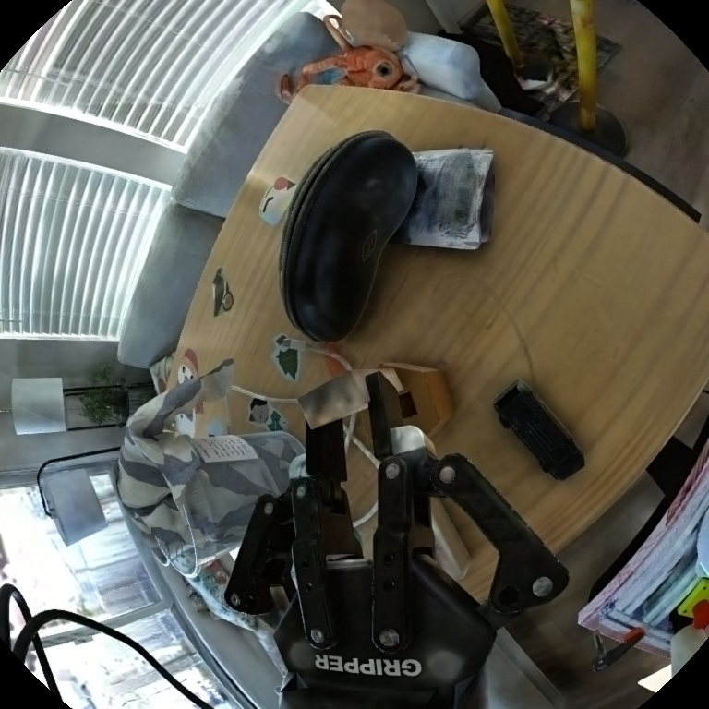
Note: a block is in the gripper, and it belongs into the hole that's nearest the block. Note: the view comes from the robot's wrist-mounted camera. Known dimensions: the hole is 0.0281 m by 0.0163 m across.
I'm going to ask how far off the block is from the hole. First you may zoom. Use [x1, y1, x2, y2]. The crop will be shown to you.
[240, 280, 470, 510]
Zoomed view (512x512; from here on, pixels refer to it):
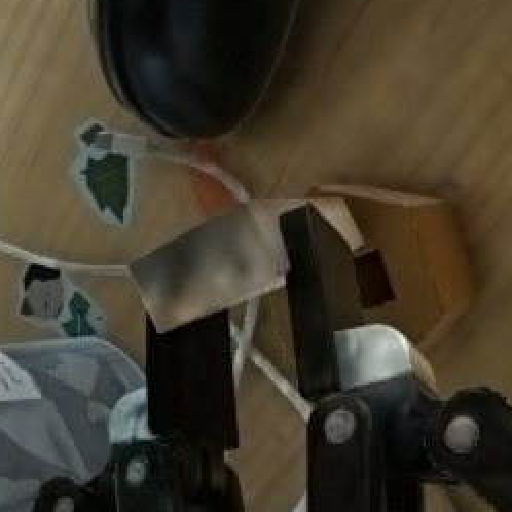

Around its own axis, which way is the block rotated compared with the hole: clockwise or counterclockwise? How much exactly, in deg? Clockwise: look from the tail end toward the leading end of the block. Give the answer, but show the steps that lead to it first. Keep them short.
Across its leading end, its midline runs from (301, 219) to (324, 264)
Matched to the hole, that would run from (304, 217) to (321, 266)
So it's rolled about 8° counterclockwise
Final answer: counterclockwise, 8 degrees

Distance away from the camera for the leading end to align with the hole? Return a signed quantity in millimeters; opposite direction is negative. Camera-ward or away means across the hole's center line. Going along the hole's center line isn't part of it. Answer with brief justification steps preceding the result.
Leading end at (313, 241), hole at (344, 288)
Gap along the axis ≈ 6.5 mm
Pushed straight in, it lands at (324, 239)
Its miss has a component of 7.9 px farther from the camera
Scale that way ≈ 3.09 px/mm
Offset = 7.9 / 3.09 = 2.6 mm
Final answer: -2.6

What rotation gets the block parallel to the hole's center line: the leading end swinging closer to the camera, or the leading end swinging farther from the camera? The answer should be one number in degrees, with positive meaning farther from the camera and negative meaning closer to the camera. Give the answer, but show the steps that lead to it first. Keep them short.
If it were straight, the block would be seen about 30° from end-on
It's seen about 16° from end-on
Its tail end leans 30 - 16 = 14° closer to the camera, so its leading end points farther from the camera
Final answer: -14

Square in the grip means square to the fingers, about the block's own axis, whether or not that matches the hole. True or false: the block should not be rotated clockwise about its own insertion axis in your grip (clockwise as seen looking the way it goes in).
False

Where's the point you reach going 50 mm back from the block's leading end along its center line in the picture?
(249, 257)

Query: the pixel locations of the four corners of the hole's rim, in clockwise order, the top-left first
(295, 274), (377, 245), (396, 302), (312, 327)

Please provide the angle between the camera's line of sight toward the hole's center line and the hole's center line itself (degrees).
28 degrees

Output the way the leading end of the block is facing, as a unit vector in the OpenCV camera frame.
[0.35, 0.04, 0.94]

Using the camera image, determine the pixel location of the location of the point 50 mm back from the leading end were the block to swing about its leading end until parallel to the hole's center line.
(200, 261)

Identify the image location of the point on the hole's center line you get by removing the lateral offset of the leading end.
(333, 291)

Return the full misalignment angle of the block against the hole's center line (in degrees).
14 degrees
